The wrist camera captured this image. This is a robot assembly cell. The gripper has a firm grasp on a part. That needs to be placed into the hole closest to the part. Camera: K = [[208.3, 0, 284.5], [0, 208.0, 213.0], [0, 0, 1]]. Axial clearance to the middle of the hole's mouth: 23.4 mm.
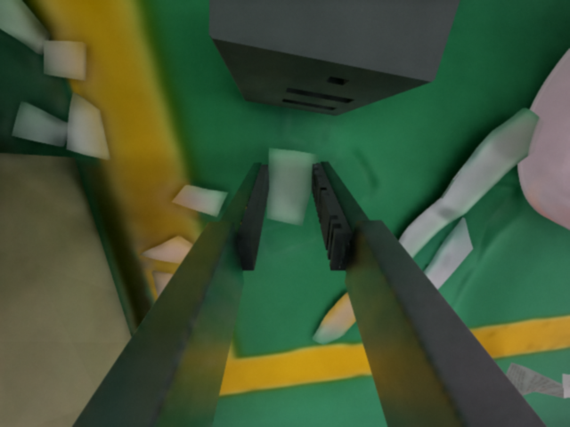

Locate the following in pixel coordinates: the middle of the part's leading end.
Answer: [294, 150]
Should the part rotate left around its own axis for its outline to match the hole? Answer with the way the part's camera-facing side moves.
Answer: No
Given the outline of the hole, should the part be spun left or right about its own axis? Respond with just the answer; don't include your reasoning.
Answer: Right
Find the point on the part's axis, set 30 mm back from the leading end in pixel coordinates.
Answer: [284, 213]
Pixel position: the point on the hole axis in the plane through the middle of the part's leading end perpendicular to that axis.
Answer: [309, 153]
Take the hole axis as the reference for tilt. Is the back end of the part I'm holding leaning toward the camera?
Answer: Yes.
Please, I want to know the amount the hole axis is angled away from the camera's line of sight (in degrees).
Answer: 78 degrees
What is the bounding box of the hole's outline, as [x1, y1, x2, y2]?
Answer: [285, 87, 353, 102]
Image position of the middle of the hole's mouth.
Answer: [319, 95]
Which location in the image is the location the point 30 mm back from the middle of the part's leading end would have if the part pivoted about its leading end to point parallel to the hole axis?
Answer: [285, 212]
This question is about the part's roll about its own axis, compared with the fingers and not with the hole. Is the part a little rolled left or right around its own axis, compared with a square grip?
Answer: Left
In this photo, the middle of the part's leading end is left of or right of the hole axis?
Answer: Left
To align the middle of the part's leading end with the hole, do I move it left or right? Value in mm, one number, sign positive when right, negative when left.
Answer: 7.2
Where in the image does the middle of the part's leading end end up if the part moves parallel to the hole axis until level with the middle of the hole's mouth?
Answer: [302, 93]
